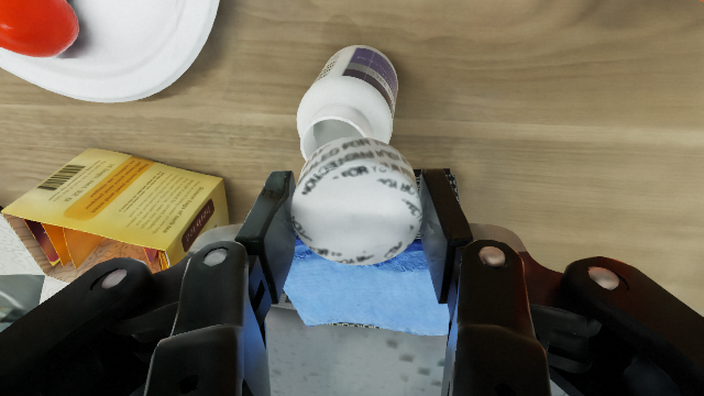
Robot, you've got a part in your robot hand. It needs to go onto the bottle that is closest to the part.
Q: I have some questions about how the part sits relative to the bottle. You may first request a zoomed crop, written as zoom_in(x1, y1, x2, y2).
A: zoom_in(240, 40, 480, 280)
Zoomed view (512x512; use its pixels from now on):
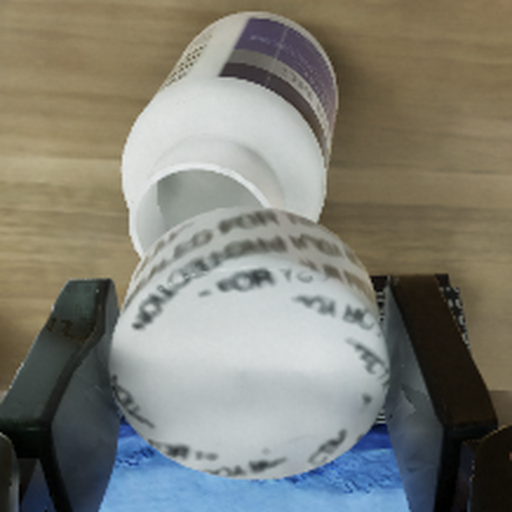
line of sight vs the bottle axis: 32.3°
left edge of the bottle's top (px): (129, 209)
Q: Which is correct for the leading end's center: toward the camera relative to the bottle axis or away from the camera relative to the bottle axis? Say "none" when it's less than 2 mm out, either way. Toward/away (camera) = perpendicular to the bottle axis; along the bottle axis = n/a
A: toward
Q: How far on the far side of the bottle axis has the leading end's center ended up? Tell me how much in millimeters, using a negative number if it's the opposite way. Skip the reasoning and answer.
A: -11
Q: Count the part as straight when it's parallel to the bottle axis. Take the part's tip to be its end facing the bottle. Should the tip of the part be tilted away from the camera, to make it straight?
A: No
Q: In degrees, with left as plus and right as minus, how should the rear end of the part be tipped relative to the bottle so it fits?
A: +7.2°
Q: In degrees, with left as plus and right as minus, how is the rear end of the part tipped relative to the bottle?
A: -7.2°
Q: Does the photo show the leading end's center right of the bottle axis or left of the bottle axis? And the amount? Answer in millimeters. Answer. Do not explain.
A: right, 13 mm
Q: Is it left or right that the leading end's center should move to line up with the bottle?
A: left
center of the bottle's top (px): (203, 234)
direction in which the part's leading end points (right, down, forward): [0.02, -0.60, 0.80]
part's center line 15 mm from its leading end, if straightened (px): (237, 376)
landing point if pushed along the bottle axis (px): (279, 206)
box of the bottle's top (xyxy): [128, 162, 279, 297]
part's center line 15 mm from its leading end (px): (251, 376)
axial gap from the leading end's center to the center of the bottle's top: 35 mm
